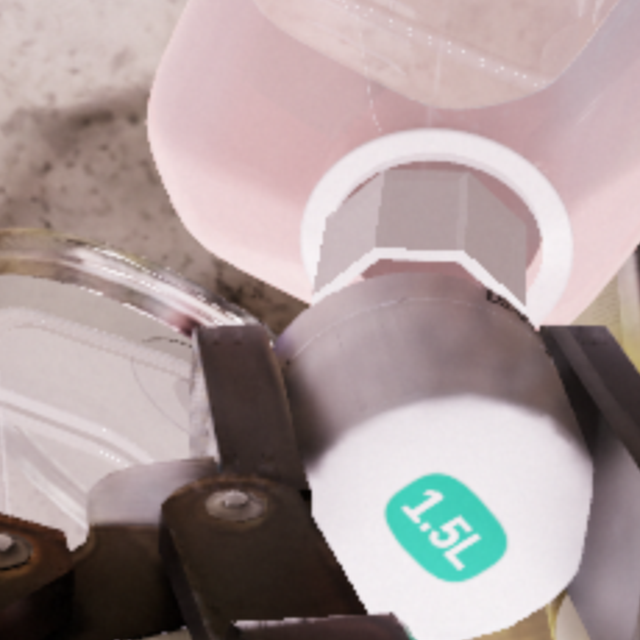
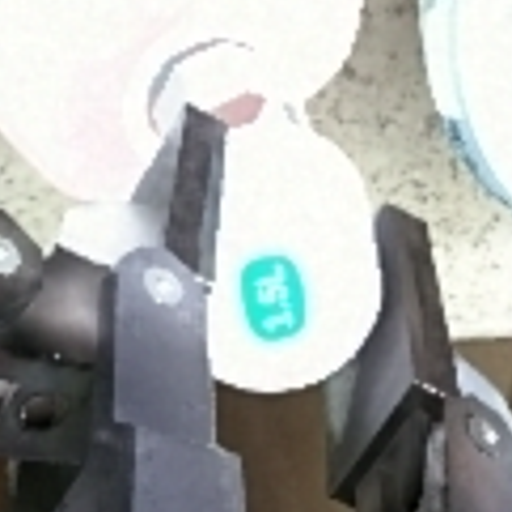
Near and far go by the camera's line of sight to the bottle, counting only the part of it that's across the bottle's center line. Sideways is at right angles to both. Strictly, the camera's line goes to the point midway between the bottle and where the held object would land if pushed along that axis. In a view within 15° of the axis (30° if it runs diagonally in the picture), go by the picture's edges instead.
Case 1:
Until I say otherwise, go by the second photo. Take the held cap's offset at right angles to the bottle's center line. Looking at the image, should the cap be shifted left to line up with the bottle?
No
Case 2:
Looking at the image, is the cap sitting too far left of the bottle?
Yes
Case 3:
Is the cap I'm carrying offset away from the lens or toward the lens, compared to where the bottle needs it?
It's offset away from the lens.
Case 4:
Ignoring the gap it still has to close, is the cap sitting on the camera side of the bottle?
No
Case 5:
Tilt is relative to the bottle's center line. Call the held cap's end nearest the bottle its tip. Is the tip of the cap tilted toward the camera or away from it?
away
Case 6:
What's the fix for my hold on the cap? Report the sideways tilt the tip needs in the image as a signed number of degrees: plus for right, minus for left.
-12°
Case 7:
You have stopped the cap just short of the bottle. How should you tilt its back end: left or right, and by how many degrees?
Right, 12°
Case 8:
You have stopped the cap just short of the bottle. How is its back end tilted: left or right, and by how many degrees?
Left, 12°
